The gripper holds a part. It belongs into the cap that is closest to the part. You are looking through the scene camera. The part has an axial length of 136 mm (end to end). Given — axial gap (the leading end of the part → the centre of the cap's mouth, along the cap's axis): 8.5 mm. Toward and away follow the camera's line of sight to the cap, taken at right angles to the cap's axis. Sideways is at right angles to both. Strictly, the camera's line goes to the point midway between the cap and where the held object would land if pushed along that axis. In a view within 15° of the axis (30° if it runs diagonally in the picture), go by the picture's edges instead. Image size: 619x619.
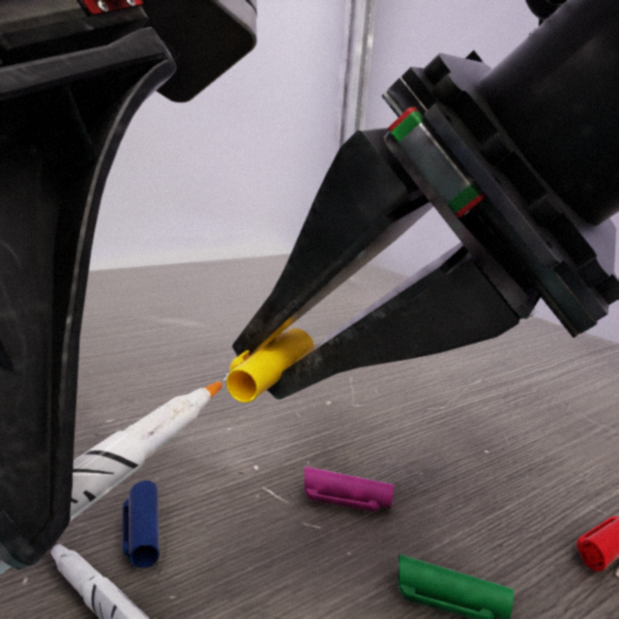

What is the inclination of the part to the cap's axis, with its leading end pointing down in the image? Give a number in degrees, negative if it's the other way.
0

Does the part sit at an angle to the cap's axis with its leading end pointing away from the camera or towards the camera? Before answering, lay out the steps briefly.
If it were straight, the part would be seen about 38° from end-on
It's seen about 46° from end-on
Its rear end leans 46 - 38 = 8° away from the camera, so its leading end points towards the camera
Answer: towards

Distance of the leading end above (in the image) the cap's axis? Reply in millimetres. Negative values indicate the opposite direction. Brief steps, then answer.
Leading end at (220, 383), cap at (241, 386)
Gap along the axis ≈ 8.5 mm
Pushed straight in, it lands at (235, 373)
Its miss has a component of 14.1 px up in the image
Scale that way ≈ 3.41 px/mm
Offset = 14.1 / 3.41 = 4.1 mm
Answer: 4.1
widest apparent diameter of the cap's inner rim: 31 px
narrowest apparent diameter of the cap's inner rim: 25 px
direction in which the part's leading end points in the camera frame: [0.48, -0.33, 0.81]
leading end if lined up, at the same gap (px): (227, 396)
